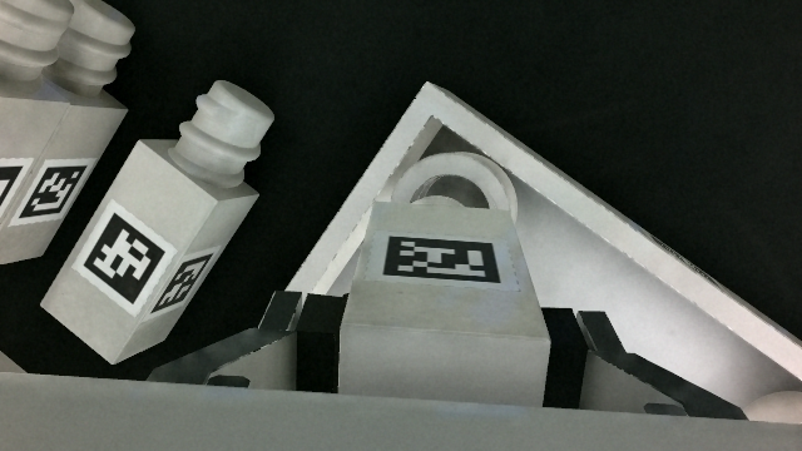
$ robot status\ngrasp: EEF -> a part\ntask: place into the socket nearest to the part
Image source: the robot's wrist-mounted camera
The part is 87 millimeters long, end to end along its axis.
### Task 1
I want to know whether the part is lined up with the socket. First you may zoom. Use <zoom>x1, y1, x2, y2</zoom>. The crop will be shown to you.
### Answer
<zoom>220, 110, 540, 430</zoom>
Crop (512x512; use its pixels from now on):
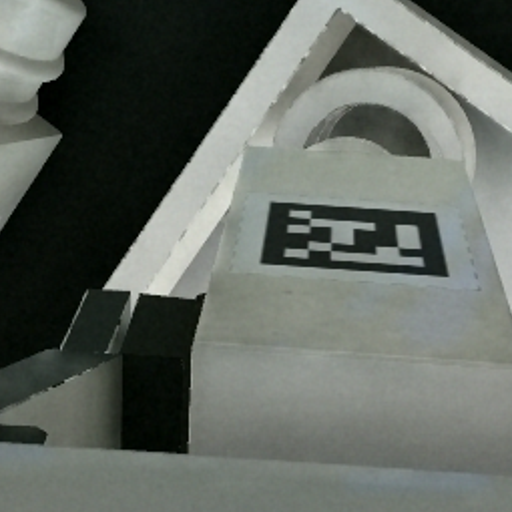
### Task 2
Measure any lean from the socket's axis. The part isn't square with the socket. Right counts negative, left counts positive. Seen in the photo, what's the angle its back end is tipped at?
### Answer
-10°
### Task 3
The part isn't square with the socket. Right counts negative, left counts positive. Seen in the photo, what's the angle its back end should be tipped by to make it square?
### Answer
10°
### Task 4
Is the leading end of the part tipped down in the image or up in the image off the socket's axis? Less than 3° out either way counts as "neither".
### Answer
up
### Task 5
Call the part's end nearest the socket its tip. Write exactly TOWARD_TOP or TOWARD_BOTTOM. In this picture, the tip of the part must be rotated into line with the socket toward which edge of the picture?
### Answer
TOWARD_BOTTOM
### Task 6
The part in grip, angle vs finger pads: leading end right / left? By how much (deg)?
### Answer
right, 1°
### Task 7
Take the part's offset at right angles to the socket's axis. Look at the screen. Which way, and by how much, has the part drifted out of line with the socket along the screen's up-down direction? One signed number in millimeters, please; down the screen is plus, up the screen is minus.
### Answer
+2.9 mm
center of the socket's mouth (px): [369, 174]
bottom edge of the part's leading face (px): [346, 253]
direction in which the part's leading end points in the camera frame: [0.04, -0.31, 0.95]
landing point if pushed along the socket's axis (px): [351, 191]
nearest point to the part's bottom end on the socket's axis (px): [365, 177]
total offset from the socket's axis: 4.2 mm
